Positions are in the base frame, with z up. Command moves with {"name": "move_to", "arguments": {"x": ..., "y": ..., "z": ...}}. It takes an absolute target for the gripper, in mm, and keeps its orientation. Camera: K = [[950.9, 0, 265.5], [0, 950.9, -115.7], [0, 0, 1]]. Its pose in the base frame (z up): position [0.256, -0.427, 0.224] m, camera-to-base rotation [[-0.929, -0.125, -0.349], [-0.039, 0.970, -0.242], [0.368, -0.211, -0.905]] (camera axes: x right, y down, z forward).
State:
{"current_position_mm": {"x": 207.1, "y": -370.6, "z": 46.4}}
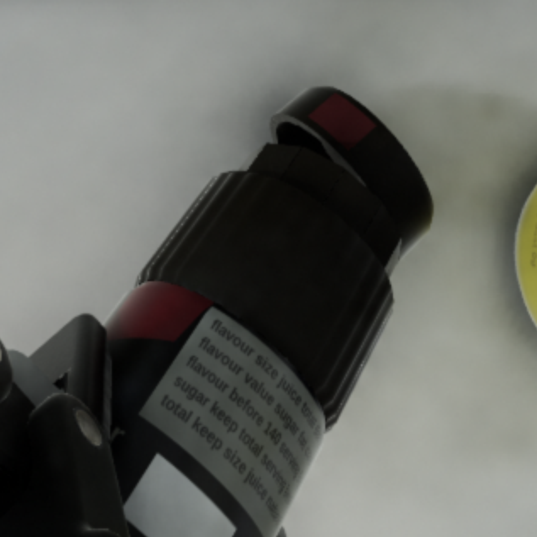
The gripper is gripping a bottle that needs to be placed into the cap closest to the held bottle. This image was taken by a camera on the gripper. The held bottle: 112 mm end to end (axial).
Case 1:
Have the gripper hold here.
{"name": "move_to", "arguments": {"x": 207.1, "y": -370.6, "z": 46.4}}
